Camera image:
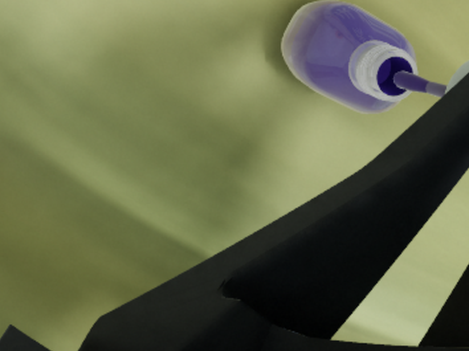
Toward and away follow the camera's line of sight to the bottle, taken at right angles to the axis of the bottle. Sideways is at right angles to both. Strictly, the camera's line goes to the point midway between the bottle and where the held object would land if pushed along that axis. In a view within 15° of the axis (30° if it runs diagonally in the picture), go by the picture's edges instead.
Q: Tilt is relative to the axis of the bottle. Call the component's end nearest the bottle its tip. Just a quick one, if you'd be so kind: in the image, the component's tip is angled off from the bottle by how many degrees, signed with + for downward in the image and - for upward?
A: +4°
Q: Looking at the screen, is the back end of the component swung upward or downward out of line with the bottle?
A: upward
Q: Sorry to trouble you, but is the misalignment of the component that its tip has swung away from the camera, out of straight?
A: No
